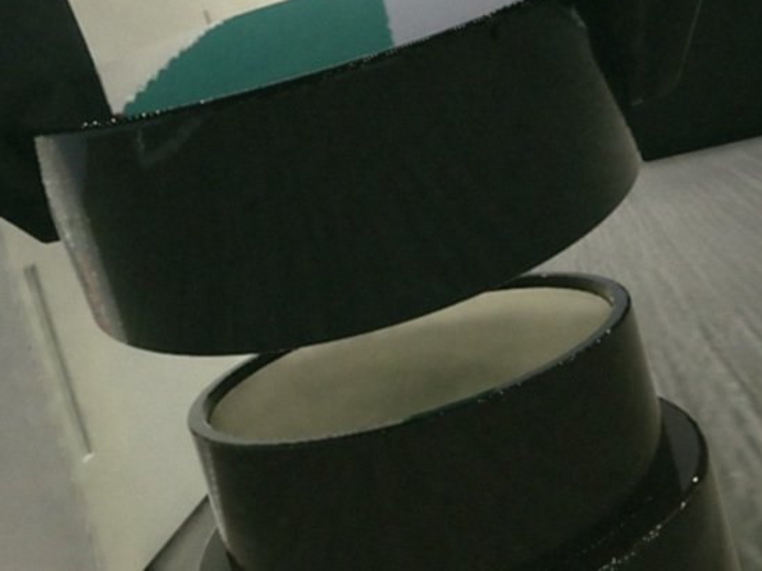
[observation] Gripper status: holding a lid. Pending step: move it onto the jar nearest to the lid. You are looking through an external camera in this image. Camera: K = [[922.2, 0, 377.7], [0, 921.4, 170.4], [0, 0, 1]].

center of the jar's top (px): (405, 343)
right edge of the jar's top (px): (621, 280)
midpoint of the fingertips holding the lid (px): (347, 176)
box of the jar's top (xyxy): [186, 270, 632, 445]
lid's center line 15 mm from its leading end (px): (308, 32)
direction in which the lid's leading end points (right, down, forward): [0.26, 0.92, 0.29]
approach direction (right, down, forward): [0.27, 0.96, 0.07]
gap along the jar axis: 13 mm
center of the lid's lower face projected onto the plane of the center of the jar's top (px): (405, 361)

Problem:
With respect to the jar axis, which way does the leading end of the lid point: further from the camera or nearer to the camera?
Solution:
further

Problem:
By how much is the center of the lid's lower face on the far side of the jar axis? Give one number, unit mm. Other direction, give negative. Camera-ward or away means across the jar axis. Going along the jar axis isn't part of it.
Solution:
-5

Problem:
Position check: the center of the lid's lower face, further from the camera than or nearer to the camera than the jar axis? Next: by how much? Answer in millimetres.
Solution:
nearer, 5 mm
